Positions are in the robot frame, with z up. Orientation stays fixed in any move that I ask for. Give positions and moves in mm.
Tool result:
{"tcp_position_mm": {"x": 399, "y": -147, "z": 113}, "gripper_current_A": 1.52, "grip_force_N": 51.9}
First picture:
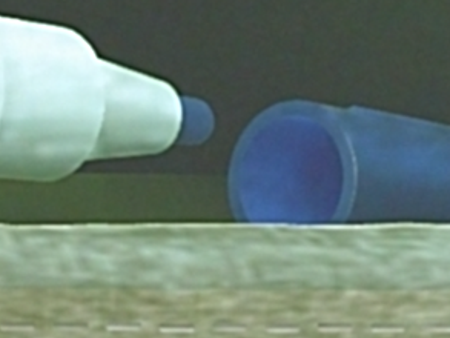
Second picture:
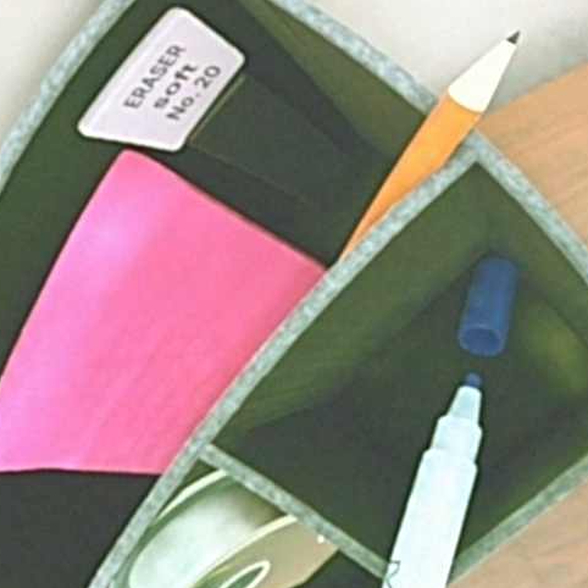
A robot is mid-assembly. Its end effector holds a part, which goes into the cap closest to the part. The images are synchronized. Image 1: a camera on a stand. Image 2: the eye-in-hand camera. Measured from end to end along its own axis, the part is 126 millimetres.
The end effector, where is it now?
{"x": 399, "y": -147, "z": 113}
